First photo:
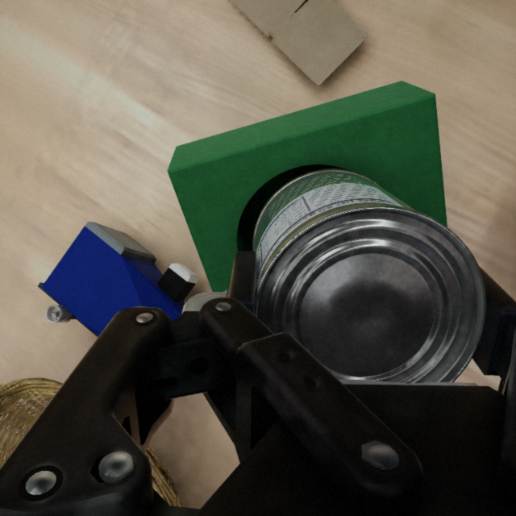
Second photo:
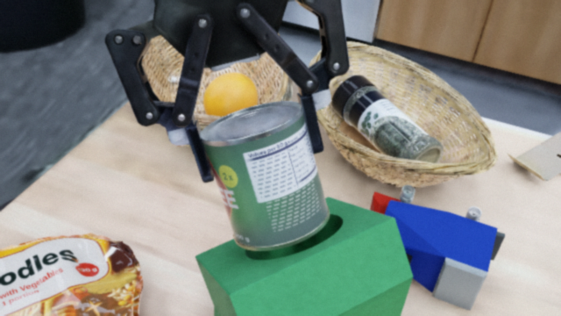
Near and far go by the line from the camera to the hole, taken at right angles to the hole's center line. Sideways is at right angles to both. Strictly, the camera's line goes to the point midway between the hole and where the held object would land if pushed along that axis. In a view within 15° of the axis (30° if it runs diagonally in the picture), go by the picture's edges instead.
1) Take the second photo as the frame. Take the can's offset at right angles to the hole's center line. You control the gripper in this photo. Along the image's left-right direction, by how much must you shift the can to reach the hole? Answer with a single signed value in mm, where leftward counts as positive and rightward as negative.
-5 mm

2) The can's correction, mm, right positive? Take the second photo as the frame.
5 mm

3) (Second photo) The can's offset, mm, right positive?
-5 mm

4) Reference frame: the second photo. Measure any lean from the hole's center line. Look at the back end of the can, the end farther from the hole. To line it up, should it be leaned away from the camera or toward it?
Away

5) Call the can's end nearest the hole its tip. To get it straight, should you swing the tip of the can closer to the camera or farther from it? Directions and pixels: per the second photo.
closer

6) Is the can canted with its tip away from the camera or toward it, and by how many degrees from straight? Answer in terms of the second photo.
Tip away from the camera, 9°

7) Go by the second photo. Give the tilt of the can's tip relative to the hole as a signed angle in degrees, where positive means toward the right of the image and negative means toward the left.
-3°

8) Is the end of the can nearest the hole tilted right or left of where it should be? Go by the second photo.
left

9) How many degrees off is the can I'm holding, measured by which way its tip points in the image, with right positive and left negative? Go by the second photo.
-3°

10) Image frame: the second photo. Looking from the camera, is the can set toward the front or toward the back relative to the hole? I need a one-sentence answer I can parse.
It is set toward the front.
